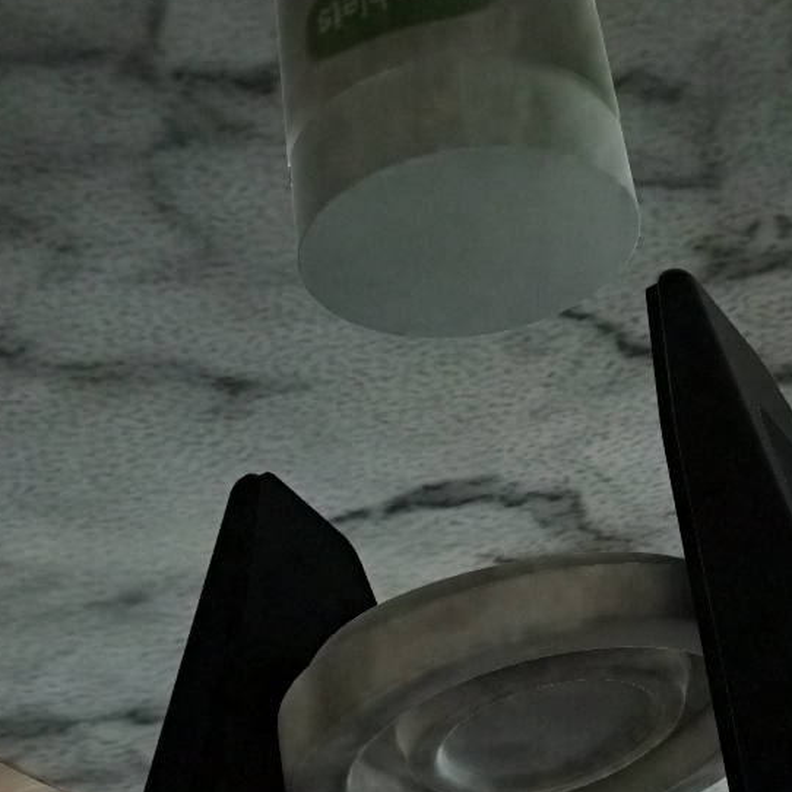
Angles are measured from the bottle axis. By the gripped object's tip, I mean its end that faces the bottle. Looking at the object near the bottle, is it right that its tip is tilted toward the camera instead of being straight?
No

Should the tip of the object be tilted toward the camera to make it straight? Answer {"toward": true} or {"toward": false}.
{"toward": true}

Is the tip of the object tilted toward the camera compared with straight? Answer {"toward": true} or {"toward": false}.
{"toward": false}

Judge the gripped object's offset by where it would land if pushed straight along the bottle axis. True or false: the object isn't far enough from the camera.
True

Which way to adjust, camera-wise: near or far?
Far.

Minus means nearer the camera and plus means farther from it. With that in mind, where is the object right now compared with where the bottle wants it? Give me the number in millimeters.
-6 mm
